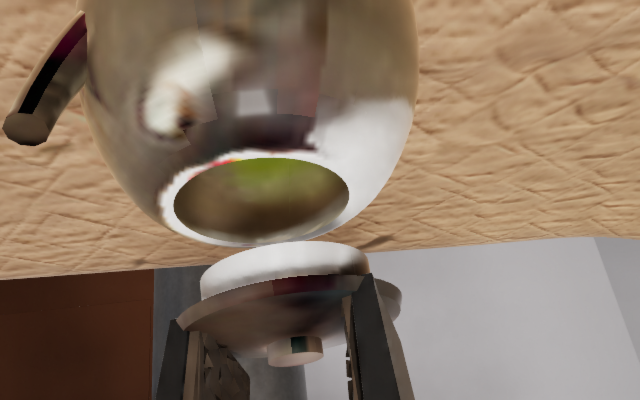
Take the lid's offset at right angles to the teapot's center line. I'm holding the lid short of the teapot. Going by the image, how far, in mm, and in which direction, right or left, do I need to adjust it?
3.6 mm, left

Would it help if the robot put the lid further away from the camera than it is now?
Yes

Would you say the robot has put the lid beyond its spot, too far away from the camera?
No

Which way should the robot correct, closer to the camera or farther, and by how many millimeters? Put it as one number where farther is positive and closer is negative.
+2.1 mm

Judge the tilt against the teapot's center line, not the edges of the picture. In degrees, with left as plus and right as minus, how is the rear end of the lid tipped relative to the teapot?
-2°

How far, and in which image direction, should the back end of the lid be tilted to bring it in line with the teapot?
2° to the left

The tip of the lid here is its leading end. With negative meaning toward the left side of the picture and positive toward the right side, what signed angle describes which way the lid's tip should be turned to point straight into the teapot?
+2°
